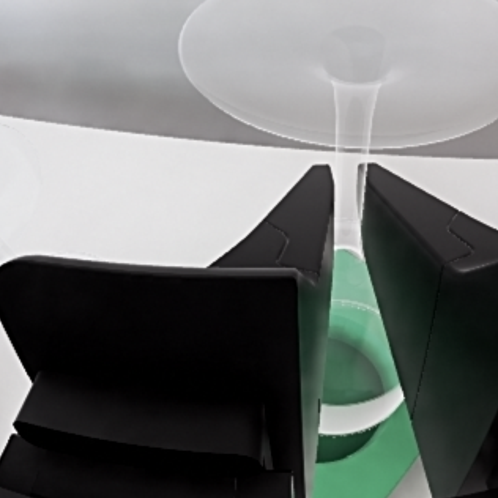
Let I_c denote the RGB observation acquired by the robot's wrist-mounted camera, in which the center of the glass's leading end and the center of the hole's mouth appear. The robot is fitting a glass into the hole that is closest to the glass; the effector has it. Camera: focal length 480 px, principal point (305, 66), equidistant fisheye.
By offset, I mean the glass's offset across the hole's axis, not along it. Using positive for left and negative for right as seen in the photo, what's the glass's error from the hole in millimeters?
-6 mm
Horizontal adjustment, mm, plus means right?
-6 mm
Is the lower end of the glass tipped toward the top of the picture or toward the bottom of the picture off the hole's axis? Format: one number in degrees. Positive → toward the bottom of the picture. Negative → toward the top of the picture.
9
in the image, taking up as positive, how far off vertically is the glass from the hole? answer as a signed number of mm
+6 mm
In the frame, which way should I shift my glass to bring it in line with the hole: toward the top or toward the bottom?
bottom
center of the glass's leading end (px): (334, 366)
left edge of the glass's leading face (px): (256, 365)
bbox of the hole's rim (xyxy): [234, 313, 398, 462]
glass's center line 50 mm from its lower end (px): (341, 299)
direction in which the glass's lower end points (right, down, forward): [0.00, 0.84, 0.54]
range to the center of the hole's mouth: 18.3 cm
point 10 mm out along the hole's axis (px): (317, 381)
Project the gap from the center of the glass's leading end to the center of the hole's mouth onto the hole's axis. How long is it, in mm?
Hard to tell from nearly end-on: probably 0 to 13 mm. A side view would help.
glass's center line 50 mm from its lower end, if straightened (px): (344, 326)
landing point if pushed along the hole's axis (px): (333, 369)
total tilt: 9°
